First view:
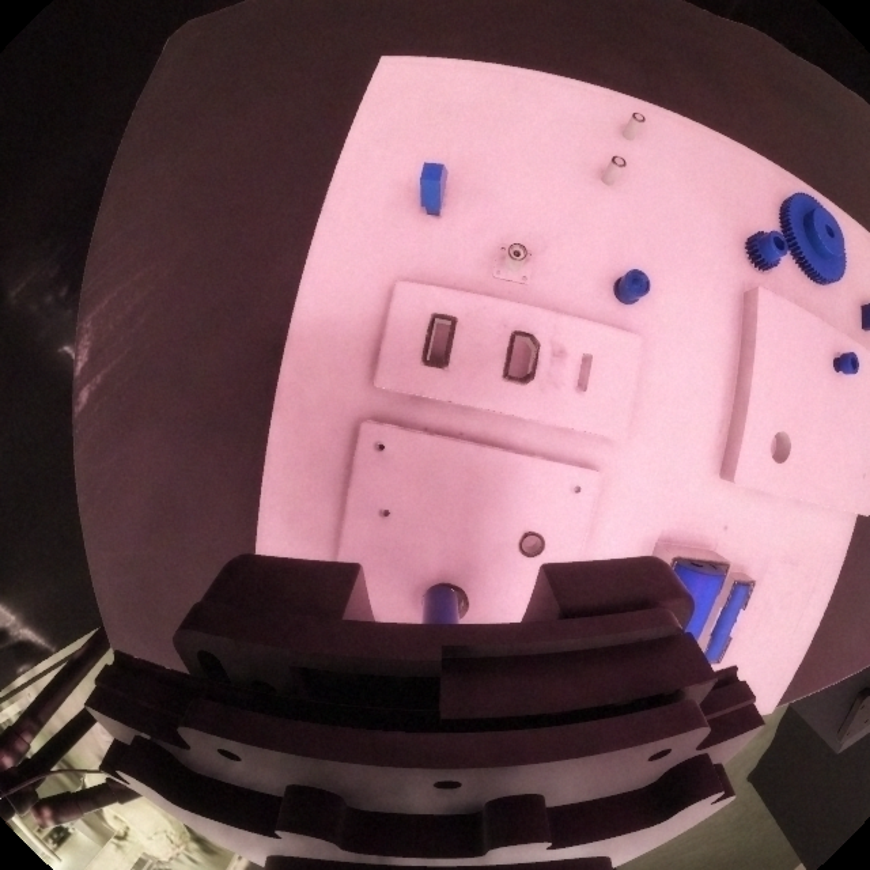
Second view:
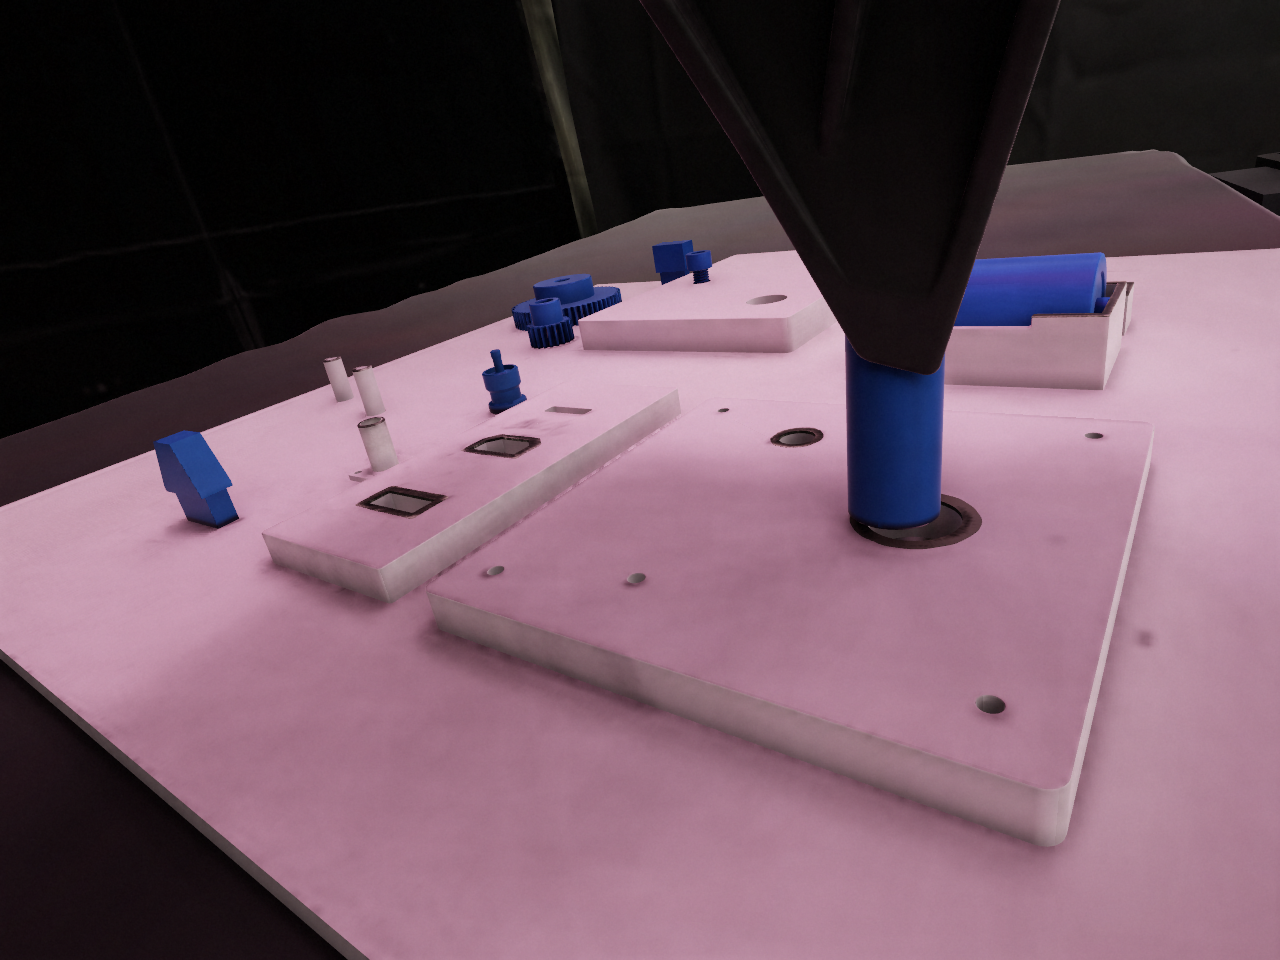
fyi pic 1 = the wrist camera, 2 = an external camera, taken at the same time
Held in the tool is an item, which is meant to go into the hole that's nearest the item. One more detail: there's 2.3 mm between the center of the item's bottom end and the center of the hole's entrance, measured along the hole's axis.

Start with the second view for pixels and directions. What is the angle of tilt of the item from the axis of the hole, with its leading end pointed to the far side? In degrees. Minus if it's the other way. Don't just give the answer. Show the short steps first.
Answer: If it were straight, the item would be seen about 62° from end-on
It's seen about 66° from end-on
Its rear end leans 66 - 62 = 4° to the far side, so its leading end points to the near side
=> -4

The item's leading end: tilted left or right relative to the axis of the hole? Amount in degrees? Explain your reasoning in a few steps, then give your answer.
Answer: Leading end at (893, 512)
20 mm back along its center line: (893, 406)
If it were straight, that would be at (890, 409)
The difference has a component of 3.8 px right
At about 6.12 px/mm, that's 3.8 / 6.12 = 0.6 mm
Its rear end leans asin(0.6 / 20) = 2° that way, so its leading end points left
=> 2 degrees left

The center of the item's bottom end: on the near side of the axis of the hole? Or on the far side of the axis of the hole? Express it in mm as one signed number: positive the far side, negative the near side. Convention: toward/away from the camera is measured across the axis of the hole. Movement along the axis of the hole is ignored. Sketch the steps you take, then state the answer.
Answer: The second view: leading end at (893, 512), hole at (912, 518)
The first view: leading end at (440, 599), hole at (445, 603)
Let g be the gap along the axis, d the offset away from the second view's camera, and s the offset to the right in the second view
s ≈ -3.4 mm
In the second view it looks 1.0 mm out along the axis: 0.88 g + 0.47 d + 0.01 s = 1.0
In the first view it looks -2.7 mm across the axis (right is positive): 0.98 d + 0.2 s = -2.7
Solving: g = 2.3 mm, d = -2.1 mm
=> -2.1

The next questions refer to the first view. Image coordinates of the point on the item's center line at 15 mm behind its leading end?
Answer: (440, 616)

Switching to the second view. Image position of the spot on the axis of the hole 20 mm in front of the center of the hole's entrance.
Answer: (910, 416)

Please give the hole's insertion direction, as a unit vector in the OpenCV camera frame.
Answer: [0.16, 0.90, 0.40]

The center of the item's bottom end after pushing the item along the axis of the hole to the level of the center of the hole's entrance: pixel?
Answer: (893, 523)

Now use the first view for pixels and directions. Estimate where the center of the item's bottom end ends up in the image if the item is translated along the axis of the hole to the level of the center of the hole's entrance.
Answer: (440, 597)
